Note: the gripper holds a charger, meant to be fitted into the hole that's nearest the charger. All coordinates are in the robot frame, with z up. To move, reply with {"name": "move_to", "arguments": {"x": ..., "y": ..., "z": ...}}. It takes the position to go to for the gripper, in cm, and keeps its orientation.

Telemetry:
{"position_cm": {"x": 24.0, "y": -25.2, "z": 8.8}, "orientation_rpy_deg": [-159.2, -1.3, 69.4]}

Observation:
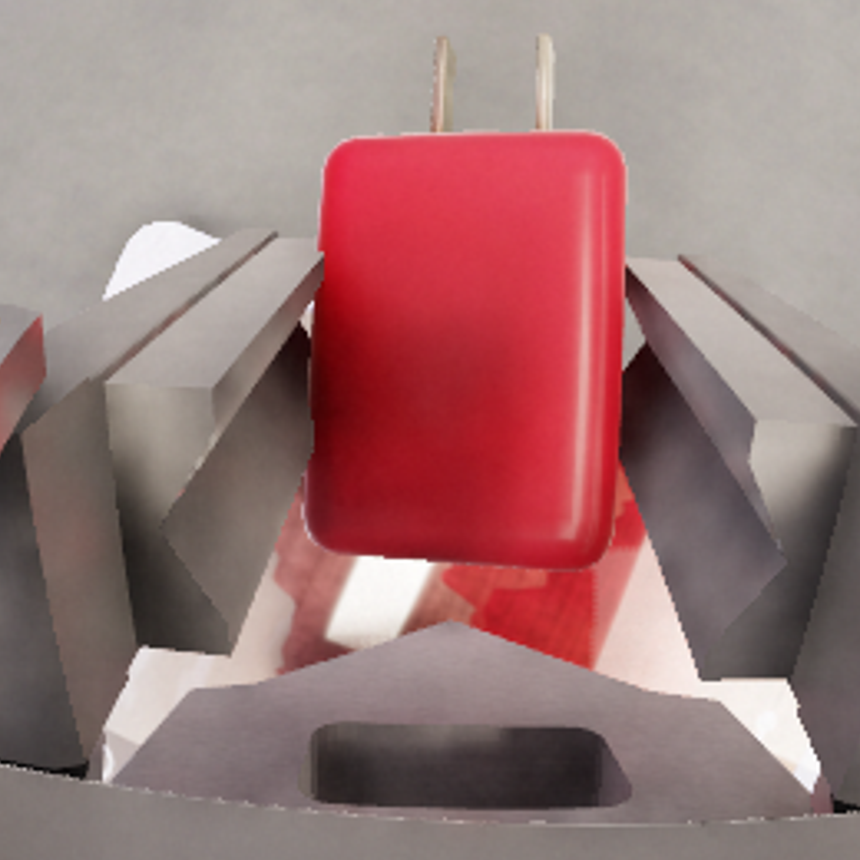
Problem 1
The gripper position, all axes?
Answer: {"x": 24.0, "y": -25.2, "z": 8.8}
